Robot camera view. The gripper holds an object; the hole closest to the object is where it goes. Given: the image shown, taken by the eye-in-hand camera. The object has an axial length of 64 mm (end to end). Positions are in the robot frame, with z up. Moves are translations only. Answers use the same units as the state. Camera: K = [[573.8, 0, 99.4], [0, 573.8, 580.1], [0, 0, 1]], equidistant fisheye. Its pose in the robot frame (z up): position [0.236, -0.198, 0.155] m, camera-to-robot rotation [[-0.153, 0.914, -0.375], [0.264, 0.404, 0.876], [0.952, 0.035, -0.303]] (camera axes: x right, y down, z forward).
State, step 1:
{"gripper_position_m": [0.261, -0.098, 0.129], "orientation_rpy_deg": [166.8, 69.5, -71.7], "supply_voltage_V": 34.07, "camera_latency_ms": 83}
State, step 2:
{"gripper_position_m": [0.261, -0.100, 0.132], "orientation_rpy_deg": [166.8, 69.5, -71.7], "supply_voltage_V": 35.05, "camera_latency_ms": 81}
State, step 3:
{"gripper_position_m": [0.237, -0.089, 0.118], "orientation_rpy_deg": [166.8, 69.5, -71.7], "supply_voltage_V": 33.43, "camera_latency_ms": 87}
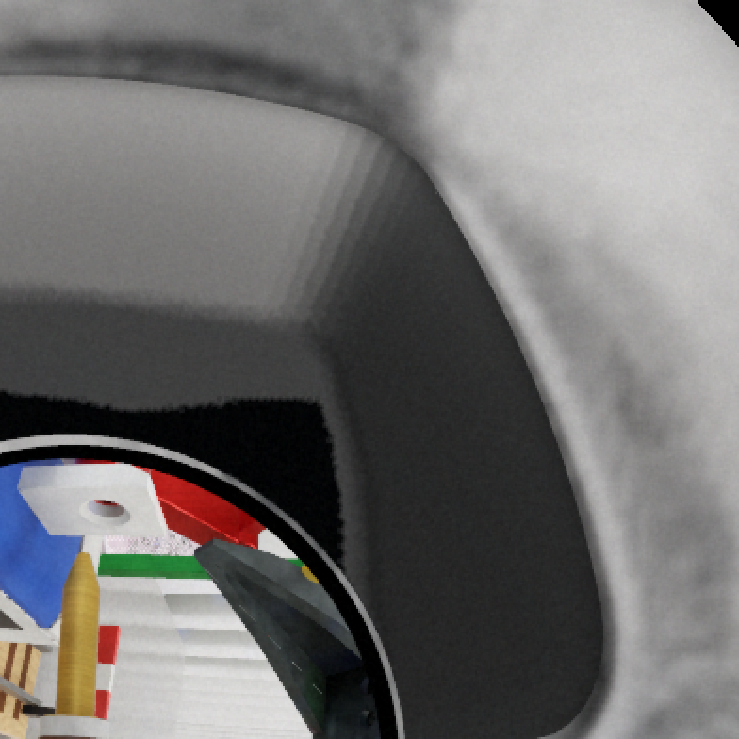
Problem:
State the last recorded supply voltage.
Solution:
33.43 V
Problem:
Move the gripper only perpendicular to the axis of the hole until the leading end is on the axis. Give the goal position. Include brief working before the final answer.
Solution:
Now at [0.237, -0.089, 0.118]
Move by [0.000, 0.000, 0.003]
x: 0.237 + 0.000 = 0.237
y: -0.089 + 0.000 = -0.089
z: 0.118 + 0.003 = 0.121
=> [0.237, -0.089, 0.121]
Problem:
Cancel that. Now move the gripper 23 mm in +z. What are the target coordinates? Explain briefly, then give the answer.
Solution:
Now at [0.237, -0.089, 0.118]
Move by [0.000, 0.000, 0.023]
x: 0.237 + 0.000 = 0.237
y: -0.089 + 0.000 = -0.089
z: 0.118 + 0.023 = 0.141
=> [0.237, -0.089, 0.141]
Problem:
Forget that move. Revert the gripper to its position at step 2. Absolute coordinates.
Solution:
[0.261, -0.100, 0.132]
